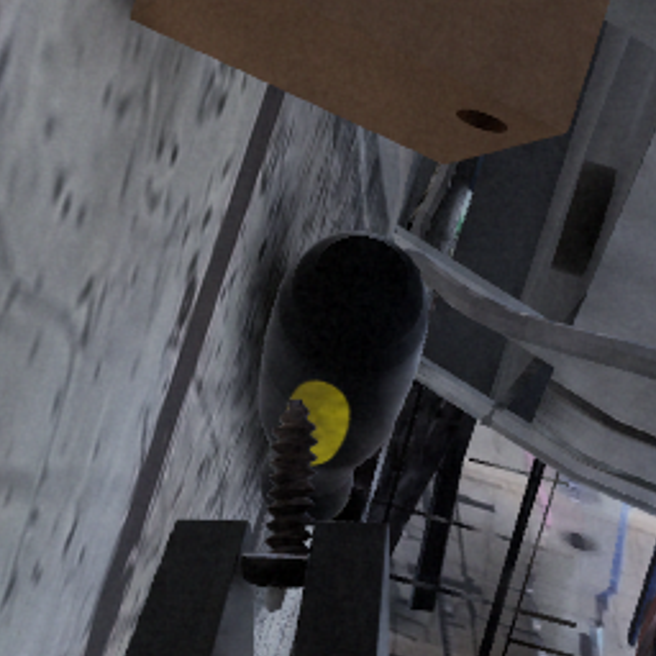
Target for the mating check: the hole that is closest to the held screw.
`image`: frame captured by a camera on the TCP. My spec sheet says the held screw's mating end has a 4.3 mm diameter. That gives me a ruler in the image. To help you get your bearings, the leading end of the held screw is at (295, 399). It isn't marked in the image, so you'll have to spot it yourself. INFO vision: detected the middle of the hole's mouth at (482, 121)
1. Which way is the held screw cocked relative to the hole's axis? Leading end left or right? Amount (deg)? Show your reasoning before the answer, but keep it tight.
Leading end at (295, 399)
10 mm back along its center line: (288, 510)
If it were straight, that would be at (259, 505)
The difference has a component of 29.3 px right
At about 11.17 px/mm, that's 29.3 / 11.17 = 2.6 mm
Its tail end leans asin(2.6 / 10) = 15° that way, so its leading end points left
=> 15° left

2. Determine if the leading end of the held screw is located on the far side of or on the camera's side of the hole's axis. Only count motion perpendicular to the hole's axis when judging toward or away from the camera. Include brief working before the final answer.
Leading end at (295, 399), hole at (482, 121)
Gap along the axis ≈ 31.3 mm
Pushed straight in, it lands at (402, 86)
Its miss has a component of 7.4 px towards the camera
Scale that way ≈ 3.19 px/mm
Offset = 7.4 / 3.19 = 2.3 mm
=> camera's side
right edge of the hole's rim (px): (508, 129)
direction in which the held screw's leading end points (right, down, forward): [0.05, -0.98, 0.18]
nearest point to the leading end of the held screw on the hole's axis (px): (380, 430)
